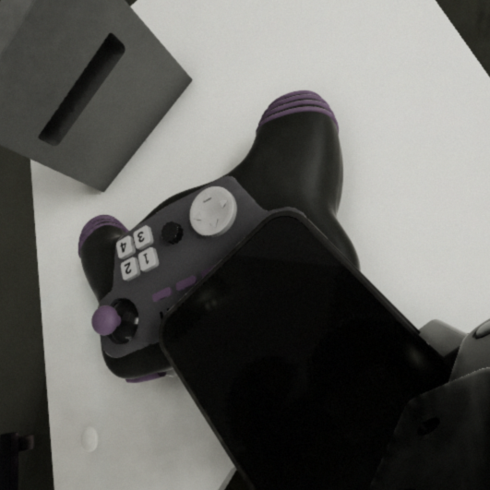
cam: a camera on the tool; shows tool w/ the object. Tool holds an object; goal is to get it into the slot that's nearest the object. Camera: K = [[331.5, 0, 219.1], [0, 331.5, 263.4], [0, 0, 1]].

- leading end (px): [217, 268]
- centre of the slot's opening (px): [81, 93]
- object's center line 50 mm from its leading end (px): [313, 391]
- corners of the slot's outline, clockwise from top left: [110, 31], [127, 48], [56, 148], [37, 137]
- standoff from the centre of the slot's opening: 139.0 mm
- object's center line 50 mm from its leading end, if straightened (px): [314, 392]
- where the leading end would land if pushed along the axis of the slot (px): [77, 90]
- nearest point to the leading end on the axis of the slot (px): [221, 270]

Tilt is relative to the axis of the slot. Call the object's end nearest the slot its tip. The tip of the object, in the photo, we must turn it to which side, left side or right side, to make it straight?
right

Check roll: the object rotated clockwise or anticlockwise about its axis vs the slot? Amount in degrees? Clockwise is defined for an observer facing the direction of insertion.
clockwise, 1°

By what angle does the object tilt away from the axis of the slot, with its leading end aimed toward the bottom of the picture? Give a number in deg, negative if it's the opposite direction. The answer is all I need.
-6

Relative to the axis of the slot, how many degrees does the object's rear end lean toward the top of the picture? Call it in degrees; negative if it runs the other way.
-6

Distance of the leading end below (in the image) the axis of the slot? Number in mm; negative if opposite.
-2.6

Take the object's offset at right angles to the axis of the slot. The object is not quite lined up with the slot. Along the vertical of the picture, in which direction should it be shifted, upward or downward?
Downward

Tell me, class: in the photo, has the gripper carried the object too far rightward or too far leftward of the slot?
It has carried it too far leftward.

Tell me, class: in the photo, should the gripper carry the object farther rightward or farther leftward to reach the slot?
It should carry it farther rightward.
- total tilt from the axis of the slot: 6°
